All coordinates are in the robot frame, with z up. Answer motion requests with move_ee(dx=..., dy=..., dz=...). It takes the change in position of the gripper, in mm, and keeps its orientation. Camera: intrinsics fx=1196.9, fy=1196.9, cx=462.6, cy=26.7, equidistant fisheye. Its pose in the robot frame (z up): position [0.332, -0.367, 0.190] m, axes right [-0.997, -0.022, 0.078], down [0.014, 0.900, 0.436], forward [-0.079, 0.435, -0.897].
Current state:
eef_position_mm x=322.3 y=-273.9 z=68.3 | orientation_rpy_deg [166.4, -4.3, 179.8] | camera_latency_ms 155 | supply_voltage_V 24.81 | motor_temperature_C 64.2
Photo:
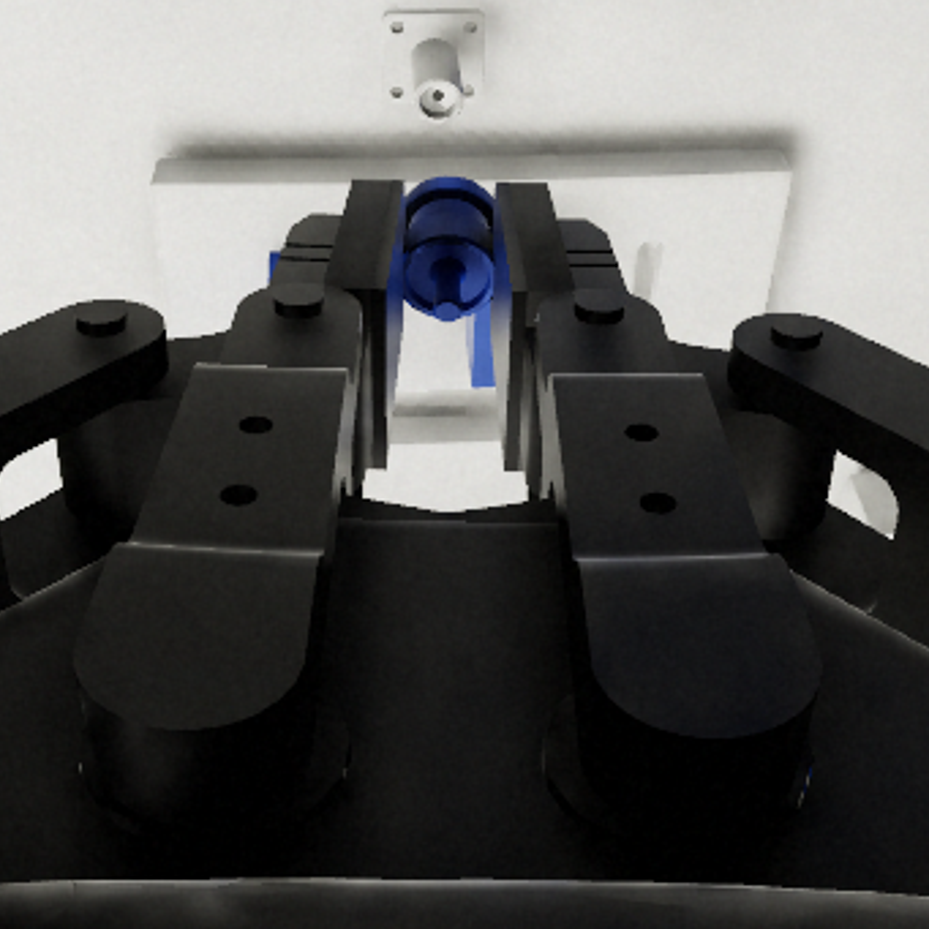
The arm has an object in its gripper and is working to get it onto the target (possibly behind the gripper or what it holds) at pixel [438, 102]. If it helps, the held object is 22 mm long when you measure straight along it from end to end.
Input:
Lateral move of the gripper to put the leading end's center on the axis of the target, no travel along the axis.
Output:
move_ee(dx=-0.3, dy=-2.6, dz=0.0)
